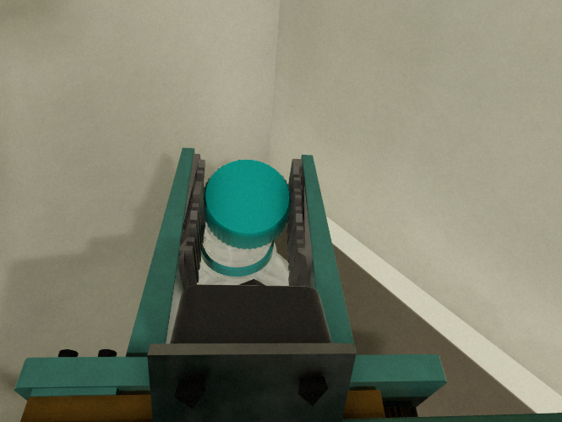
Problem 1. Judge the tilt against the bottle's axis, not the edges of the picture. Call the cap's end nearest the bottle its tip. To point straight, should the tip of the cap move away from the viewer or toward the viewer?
toward
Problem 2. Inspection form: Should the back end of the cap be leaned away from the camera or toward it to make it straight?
The back end should be leaned 19° away from the camera.
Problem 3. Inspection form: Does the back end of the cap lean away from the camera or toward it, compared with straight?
The back end leans 19° toward the camera.
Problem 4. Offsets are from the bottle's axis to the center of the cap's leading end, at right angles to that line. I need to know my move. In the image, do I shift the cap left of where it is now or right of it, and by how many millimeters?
Left of it, 3.6 mm
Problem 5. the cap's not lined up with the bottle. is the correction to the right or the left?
to the left
